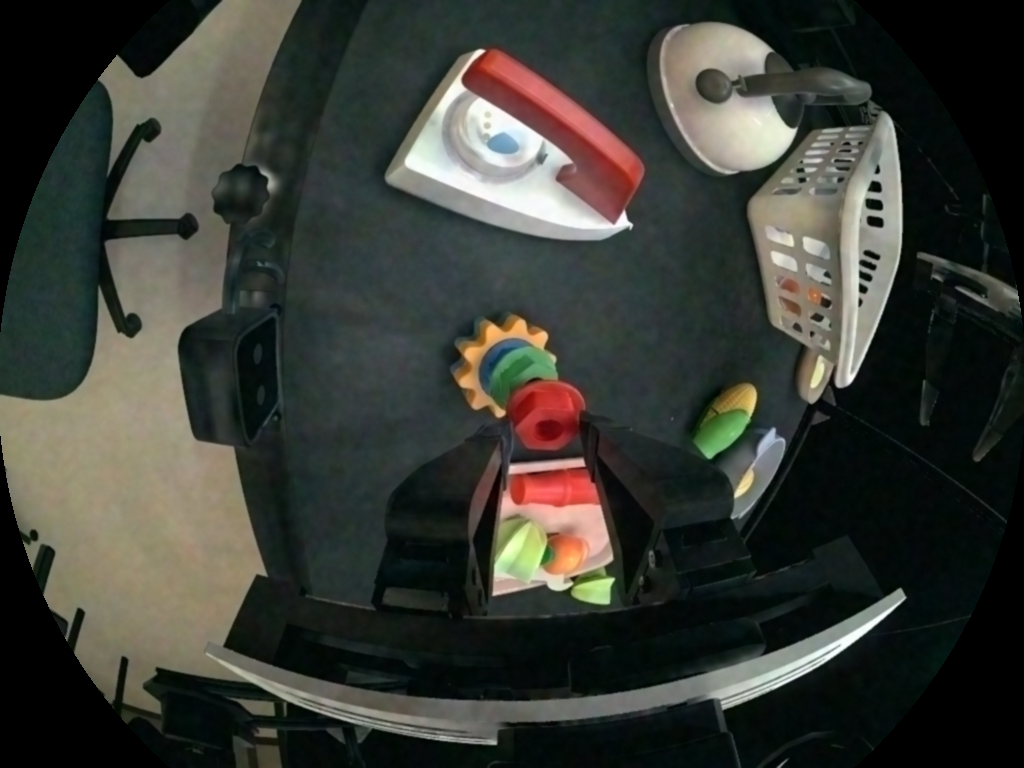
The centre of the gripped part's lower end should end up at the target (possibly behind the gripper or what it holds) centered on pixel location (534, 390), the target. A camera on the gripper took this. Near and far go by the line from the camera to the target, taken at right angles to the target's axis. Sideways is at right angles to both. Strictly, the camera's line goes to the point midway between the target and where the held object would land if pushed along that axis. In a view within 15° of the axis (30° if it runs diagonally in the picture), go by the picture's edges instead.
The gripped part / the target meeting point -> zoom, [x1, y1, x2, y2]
[490, 360, 620, 490]
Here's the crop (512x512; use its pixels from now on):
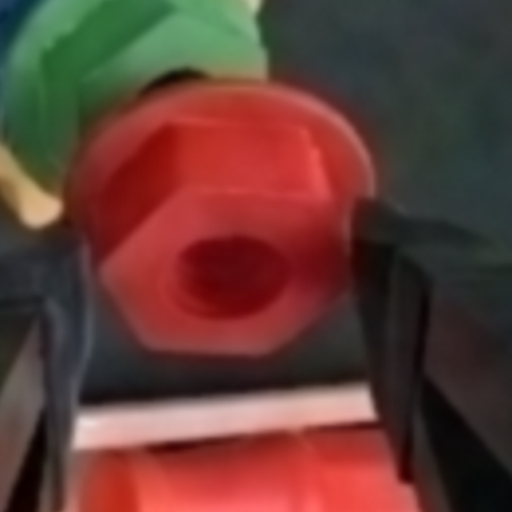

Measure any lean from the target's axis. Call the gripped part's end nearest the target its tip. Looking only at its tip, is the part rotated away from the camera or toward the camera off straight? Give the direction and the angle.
Away from the camera, 5.0°

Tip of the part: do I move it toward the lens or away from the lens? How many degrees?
Toward the lens, 5.0°

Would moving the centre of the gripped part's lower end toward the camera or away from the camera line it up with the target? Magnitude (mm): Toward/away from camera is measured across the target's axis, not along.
Toward, 3.9 mm

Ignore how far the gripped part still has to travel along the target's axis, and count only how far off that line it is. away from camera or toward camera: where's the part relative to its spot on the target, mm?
away from camera, 3.9 mm

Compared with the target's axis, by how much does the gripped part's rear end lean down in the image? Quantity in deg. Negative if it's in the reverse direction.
25.8
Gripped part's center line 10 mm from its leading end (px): (224, 261)
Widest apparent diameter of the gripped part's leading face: 310 px
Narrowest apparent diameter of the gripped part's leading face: 226 px
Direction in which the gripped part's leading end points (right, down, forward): [-0.01, -0.63, 0.78]
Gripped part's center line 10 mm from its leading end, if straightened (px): (261, 239)
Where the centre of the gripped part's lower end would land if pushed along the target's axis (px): (178, 158)
